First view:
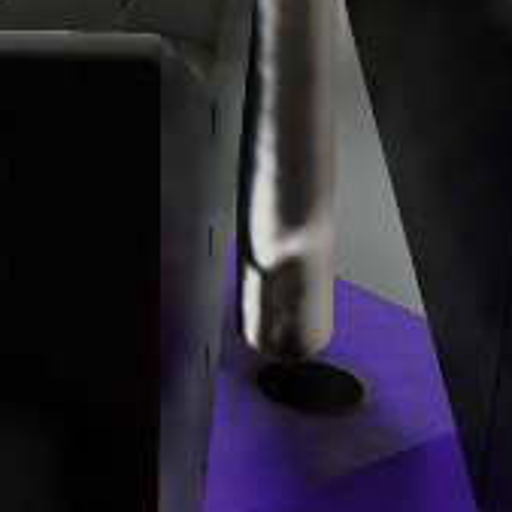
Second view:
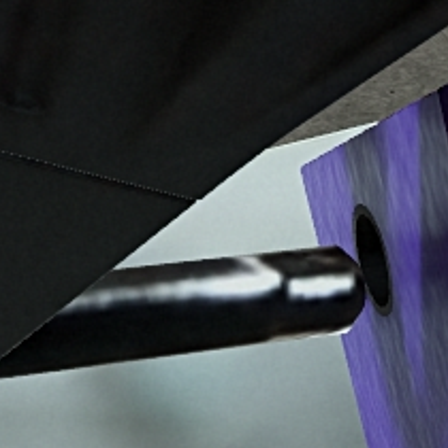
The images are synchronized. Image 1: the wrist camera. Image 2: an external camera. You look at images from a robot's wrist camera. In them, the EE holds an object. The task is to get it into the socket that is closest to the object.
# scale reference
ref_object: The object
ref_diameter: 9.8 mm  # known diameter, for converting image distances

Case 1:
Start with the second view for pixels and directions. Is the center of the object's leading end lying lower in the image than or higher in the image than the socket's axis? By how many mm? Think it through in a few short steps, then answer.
Leading end at [355, 287], socket at [371, 261]
Gap along the axis ≈ 3.0 mm
Pushed straight in, it lands at [380, 280]
Its miss has a component of 21.4 px down in the image
Scale that way ≈ 8.86 px/mm
Offset = 21.4 / 8.86 = 2.4 mm
So: Lower, 2.4 mm
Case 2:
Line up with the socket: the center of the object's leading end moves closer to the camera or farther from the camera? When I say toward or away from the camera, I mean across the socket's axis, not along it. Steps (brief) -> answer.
The second view: leading end at [355, 287], socket at [371, 261]
The first view: leading end at [283, 345], socket at [308, 384]
Let g be the gap along the axis, d the offset away from the second view's camera, and s the offset downward in the second view
s ≈ 2.4 mm
In the second view it looks 2.5 mm out along the axis: 0.96 g + 0.27 d = 2.5
In the first view it looks -2.7 mm across the axis (right is positive): 0.7 d - 0.71 s = -2.7
Solving: g = 3.0 mm, d = -1.4 mm
So: Farther
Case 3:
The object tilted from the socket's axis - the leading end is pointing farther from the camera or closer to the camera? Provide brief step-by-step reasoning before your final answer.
If it were straight, the object would be seen about 75° from end-on
It's seen about 68° from end-on
Its rear end leans 75 - 68 = 7° closer to the camera, so its leading end points farther from the camera
So: Farther
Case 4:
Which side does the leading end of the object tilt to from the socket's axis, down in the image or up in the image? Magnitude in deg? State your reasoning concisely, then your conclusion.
Leading end at [355, 287]
30 mm back along its center line: [91, 319]
If it were straight, that would be at [95, 355]
The difference has a component of 35.5 px up in the image
At about 9.41 px/mm, that's 35.5 / 9.41 = 3.8 mm
Its rear end leans asin(3.8 / 30) = 7° that way, so its leading end points down in the image
So: Down, 7°
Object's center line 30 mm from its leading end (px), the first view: [287, 47]
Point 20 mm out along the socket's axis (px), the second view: [202, 304]
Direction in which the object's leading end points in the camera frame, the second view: [0.94, -0.15, 0.29]
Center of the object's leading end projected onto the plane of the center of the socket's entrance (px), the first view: [282, 378]
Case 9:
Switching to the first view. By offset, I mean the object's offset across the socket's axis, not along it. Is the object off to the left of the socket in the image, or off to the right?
It's off to the left.
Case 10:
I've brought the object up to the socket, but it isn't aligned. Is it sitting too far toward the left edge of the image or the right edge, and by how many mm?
The left edge, 2.7 mm
